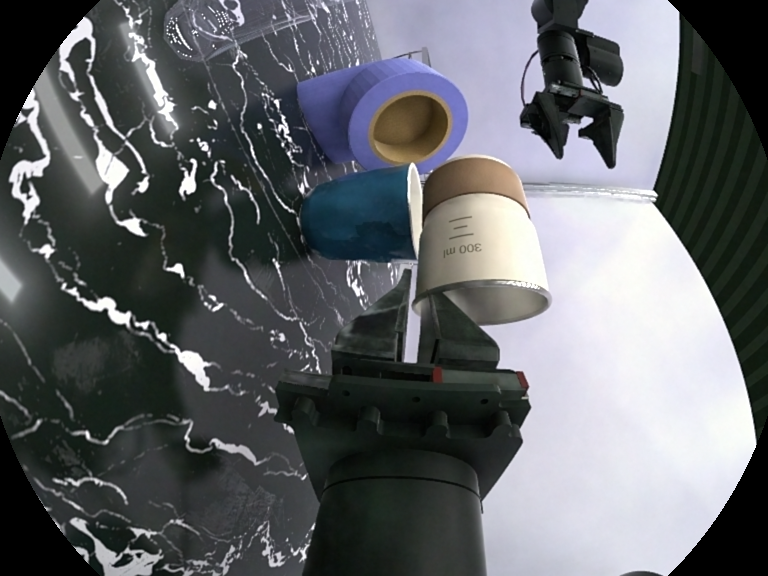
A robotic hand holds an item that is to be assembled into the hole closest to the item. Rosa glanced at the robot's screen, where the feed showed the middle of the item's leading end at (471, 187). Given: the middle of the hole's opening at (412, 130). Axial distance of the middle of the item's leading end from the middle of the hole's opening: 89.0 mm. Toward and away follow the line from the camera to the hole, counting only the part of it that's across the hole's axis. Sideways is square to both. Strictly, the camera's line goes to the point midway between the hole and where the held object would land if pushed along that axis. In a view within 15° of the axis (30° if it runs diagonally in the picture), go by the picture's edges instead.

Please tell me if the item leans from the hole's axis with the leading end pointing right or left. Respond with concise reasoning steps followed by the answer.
Leading end at (471, 187)
50 mm back along its center line: (478, 251)
If it were straight, that would be at (509, 243)
The difference has a component of 30.9 px left
At about 1.65 px/mm, that's 30.9 / 1.65 = 18.7 mm
Its rear end leans asin(18.7 / 50) = 22° that way, so its leading end points right
Answer: Right

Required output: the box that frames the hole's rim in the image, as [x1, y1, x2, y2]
[373, 94, 448, 161]

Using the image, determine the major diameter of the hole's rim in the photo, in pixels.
78

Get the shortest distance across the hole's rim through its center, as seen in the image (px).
63

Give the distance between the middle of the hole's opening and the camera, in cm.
25.9 cm

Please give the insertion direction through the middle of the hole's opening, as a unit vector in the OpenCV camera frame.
[-0.29, -0.84, 0.46]

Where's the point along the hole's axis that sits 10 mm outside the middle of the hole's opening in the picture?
(416, 135)

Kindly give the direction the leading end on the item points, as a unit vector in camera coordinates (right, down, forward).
[0.07, -0.94, 0.34]

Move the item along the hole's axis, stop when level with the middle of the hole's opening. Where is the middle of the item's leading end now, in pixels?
(422, 125)
